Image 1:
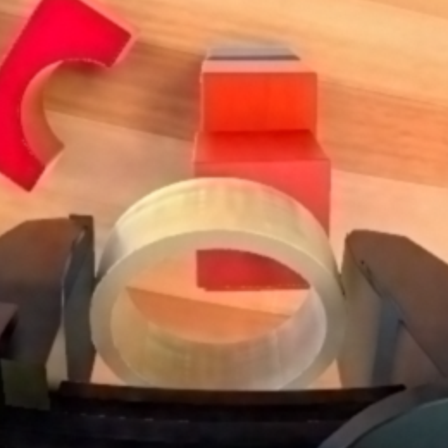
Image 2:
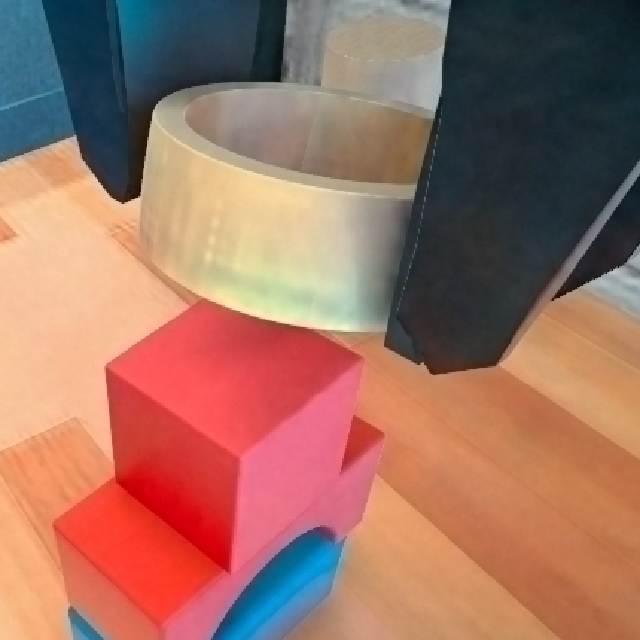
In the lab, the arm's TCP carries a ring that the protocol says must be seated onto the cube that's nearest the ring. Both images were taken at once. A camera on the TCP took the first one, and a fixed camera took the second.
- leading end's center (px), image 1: (217, 276)
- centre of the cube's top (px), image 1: (263, 227)
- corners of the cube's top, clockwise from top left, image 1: (191, 162), (332, 158), (329, 285), (196, 290)
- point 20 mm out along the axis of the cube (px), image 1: (272, 264)
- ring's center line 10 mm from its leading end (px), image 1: (218, 313)
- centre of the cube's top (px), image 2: (231, 359)
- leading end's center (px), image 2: (297, 249)
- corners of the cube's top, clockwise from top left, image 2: (101, 363), (224, 280), (369, 354), (240, 458)
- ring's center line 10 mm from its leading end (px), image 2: (318, 170)
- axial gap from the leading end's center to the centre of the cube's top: 24.8 mm
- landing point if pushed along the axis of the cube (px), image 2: (281, 389)
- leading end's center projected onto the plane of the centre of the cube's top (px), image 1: (216, 228)
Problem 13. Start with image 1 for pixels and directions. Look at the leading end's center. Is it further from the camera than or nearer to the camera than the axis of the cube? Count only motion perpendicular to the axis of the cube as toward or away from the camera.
nearer
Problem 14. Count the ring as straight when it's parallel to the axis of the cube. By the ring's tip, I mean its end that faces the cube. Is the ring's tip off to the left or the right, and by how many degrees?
The right, 2°
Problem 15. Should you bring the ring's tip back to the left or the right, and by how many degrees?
The left, 2°
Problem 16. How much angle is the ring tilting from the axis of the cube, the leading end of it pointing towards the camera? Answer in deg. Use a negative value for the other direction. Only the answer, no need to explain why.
14
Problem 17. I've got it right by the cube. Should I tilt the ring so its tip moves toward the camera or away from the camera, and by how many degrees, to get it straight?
Tip away from the camera, 14°
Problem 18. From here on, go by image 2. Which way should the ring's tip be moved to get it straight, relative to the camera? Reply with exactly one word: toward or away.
away
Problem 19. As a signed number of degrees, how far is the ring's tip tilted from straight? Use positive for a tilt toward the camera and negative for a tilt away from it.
+11°
